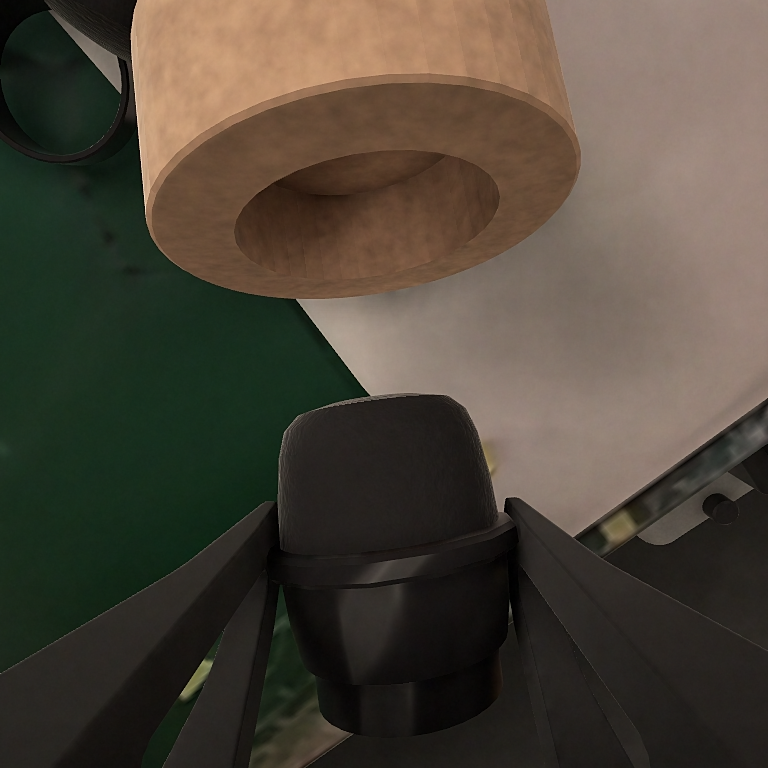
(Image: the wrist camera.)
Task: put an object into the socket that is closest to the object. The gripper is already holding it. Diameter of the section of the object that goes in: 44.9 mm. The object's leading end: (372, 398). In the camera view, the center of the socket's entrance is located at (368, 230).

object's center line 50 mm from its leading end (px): (404, 639)
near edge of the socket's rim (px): (360, 153)
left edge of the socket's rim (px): (239, 249)
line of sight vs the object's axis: 84.1 deg
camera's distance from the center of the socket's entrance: 10.5 cm
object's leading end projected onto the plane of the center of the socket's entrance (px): (352, 264)
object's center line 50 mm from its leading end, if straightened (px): (409, 640)
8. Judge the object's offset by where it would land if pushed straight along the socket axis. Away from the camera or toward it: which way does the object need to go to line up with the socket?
toward
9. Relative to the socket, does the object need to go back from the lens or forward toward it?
Forward toward the lens, 16.2 mm.
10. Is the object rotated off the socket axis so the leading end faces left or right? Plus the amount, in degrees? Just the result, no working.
right, 1.1 deg
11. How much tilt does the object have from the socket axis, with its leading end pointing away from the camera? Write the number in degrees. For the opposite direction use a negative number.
-1.3
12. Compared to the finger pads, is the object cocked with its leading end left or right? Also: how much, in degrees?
left, 6.6 deg
